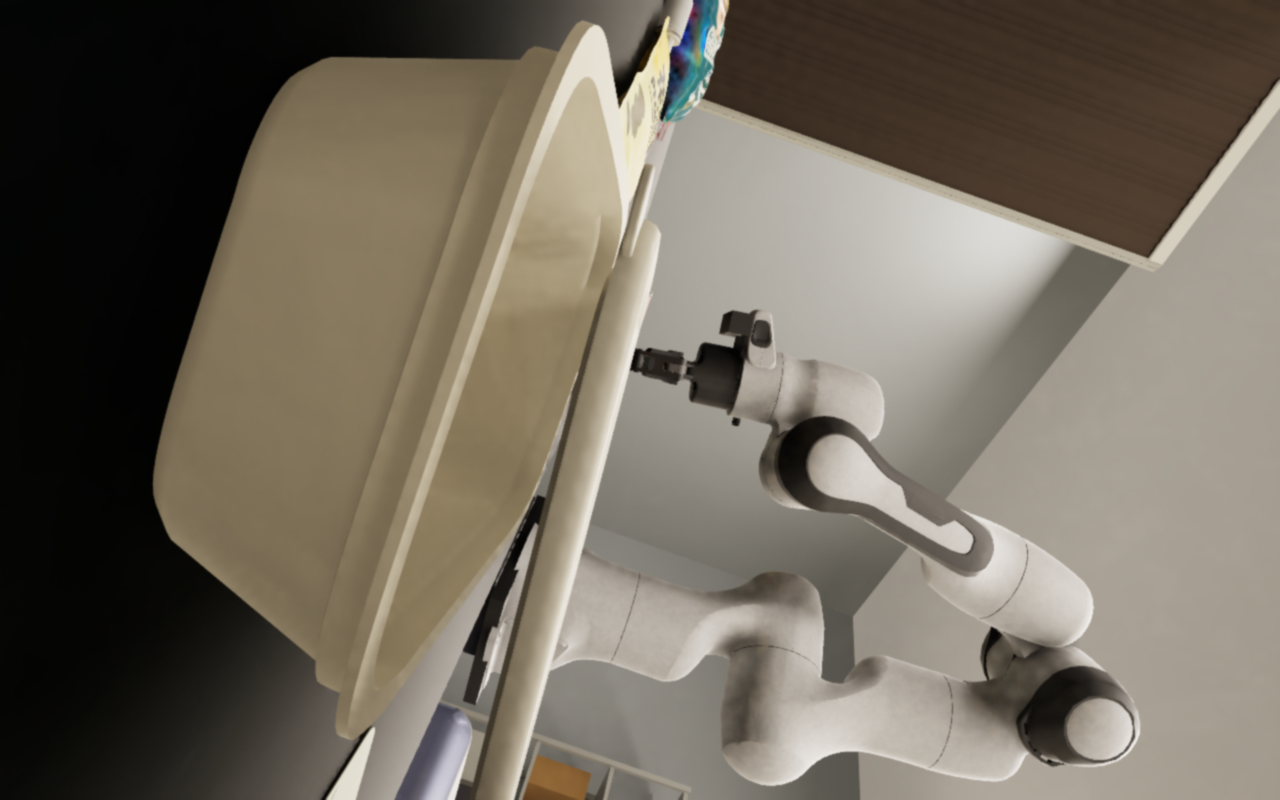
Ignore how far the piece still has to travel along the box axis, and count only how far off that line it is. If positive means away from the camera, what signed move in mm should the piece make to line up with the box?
-6.7 mm
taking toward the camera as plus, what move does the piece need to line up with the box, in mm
+6.7 mm
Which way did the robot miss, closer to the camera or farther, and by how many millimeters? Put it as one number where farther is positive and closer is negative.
+6.7 mm
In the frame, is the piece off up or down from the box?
down
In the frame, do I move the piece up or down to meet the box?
up
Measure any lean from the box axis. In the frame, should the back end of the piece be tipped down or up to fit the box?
down
